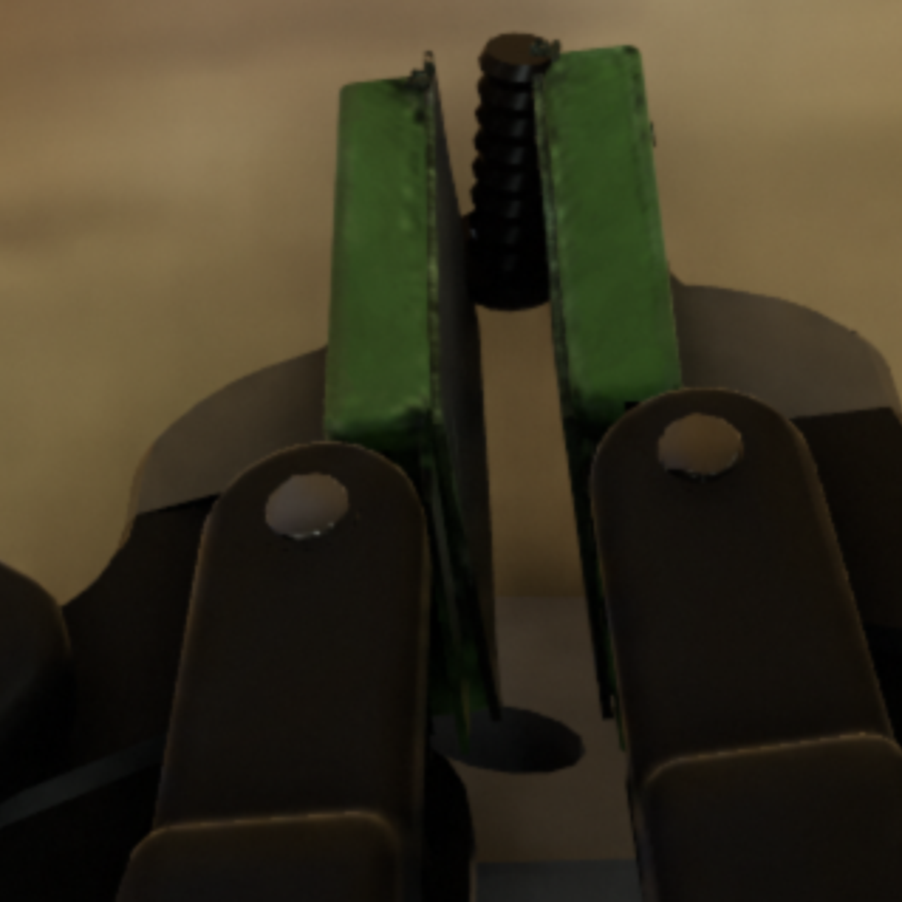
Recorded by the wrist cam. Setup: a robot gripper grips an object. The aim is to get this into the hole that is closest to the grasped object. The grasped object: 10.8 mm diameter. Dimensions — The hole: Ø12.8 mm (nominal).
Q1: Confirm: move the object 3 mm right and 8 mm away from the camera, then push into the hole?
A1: Not yet. Swing the object's rear end 22° away from the camera, pivoting on its leading end. Then make that move, and push it straight in.
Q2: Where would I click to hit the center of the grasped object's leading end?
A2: (504, 289)
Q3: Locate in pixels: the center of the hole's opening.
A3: (501, 737)
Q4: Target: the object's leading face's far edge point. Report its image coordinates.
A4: (508, 254)
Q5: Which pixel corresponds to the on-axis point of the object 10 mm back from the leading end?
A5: (512, 167)
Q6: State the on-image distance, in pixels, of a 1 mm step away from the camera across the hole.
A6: 5.2
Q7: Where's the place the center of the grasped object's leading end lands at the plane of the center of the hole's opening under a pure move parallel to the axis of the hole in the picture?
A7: (452, 774)
